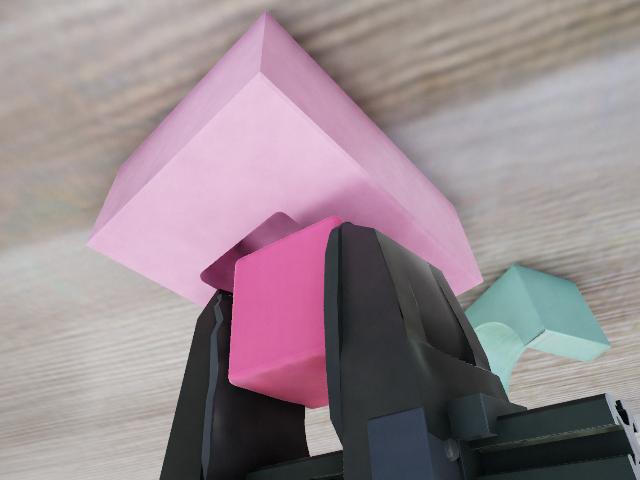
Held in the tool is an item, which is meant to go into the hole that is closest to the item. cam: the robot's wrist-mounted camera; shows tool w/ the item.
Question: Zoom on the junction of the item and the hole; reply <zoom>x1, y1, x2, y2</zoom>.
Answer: <zoom>130, 80, 510, 460</zoom>
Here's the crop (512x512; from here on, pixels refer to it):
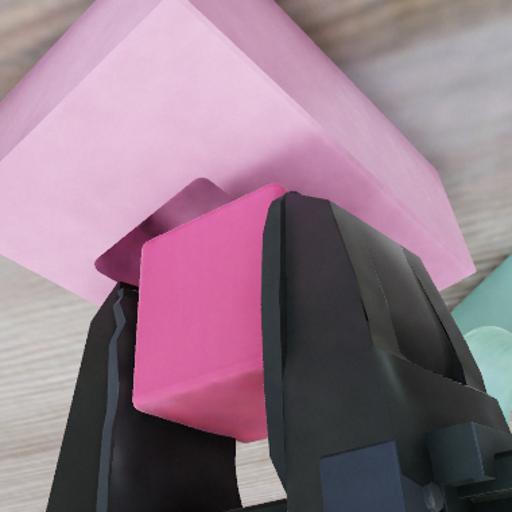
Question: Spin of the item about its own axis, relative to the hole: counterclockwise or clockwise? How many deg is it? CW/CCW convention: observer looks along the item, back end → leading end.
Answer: clockwise, 7°
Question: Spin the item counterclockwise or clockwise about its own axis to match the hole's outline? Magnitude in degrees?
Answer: counterclockwise, 7°
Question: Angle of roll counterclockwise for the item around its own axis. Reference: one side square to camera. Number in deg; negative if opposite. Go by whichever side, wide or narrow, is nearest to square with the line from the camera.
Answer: +33
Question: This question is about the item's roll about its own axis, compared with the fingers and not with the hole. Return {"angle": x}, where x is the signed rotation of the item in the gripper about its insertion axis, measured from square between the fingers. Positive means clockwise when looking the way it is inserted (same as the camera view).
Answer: {"angle": 10}
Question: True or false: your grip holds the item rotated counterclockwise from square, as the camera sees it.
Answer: False
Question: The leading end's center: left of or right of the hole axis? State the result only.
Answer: right
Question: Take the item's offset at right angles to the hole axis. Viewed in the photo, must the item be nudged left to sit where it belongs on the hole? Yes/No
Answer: Yes
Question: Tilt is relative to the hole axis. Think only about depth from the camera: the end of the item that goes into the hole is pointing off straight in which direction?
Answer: Toward the camera
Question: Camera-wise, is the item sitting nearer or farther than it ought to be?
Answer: nearer
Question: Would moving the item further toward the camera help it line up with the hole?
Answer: No
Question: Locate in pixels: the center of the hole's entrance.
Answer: (206, 264)
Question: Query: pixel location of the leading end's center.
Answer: (254, 248)
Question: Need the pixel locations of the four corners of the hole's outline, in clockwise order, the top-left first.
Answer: (85, 264), (201, 174), (323, 265), (209, 334)
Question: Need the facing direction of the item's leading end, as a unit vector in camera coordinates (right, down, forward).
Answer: [-0.05, -0.83, 0.56]
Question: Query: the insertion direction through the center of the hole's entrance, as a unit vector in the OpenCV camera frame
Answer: [-0.05, -0.69, 0.72]
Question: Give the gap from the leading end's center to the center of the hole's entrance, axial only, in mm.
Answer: 4.3 mm
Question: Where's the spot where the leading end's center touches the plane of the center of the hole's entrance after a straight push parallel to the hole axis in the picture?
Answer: (253, 231)
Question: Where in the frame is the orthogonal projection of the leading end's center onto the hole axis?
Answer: (205, 282)
